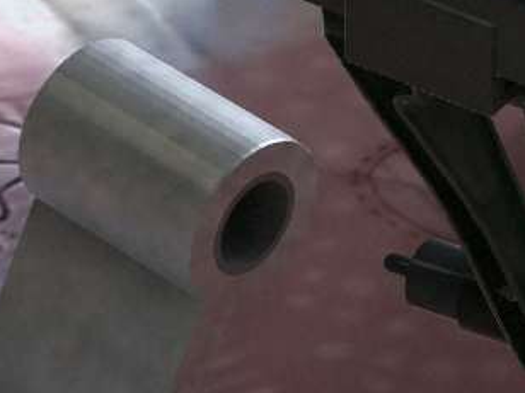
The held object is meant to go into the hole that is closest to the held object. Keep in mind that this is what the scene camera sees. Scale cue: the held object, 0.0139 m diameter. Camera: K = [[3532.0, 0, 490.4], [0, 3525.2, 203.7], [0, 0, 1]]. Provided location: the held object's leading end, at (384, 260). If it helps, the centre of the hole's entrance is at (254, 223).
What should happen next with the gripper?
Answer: Tilt the held object's tail end 11° toward the bottom of the picture, pivoting on its leading end. Shift the held object 6 mm toward the bottom of the picture and 2 mm nearer to the camera. Then guide it straight in.

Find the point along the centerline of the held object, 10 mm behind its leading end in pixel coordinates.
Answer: (436, 277)

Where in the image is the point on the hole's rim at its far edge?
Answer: (276, 236)

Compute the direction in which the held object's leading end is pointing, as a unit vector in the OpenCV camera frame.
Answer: [-0.85, -0.27, 0.45]

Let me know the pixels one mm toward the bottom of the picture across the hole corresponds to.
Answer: 6.0

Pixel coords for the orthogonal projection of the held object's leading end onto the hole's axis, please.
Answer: (360, 288)

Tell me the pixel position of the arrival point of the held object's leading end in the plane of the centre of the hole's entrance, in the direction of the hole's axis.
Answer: (278, 196)
